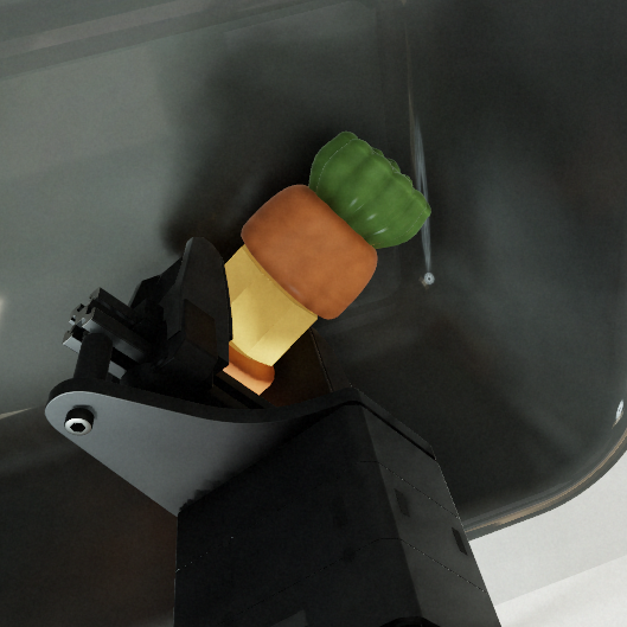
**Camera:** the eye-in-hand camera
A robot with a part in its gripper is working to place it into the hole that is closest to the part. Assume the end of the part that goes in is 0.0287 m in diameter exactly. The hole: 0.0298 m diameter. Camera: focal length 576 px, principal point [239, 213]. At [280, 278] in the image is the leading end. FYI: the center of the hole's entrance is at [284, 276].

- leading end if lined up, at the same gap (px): [280, 280]
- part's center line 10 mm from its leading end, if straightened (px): [256, 303]
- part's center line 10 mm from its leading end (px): [257, 304]
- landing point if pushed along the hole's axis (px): [284, 274]
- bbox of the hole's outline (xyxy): [244, 238, 323, 315]
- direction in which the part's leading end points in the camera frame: [0.67, -0.74, -0.12]

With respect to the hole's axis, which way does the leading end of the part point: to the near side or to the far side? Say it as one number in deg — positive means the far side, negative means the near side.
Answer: 0
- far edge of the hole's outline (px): [289, 270]
